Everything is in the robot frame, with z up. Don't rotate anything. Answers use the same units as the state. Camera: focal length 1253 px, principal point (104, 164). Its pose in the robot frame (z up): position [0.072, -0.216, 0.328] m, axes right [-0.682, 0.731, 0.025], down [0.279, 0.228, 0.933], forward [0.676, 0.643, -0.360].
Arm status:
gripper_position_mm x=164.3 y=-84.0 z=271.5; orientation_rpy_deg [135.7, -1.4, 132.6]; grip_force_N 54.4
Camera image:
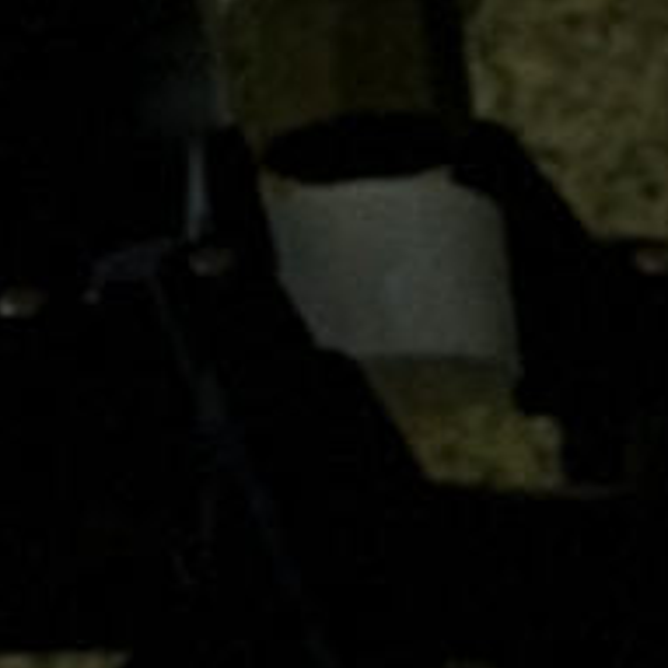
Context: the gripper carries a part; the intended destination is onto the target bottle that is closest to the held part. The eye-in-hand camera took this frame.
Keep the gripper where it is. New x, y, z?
x=164.3 y=-84.0 z=271.5
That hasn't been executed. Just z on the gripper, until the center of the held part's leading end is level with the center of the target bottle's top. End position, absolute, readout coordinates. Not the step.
x=164.3 y=-84.0 z=265.2
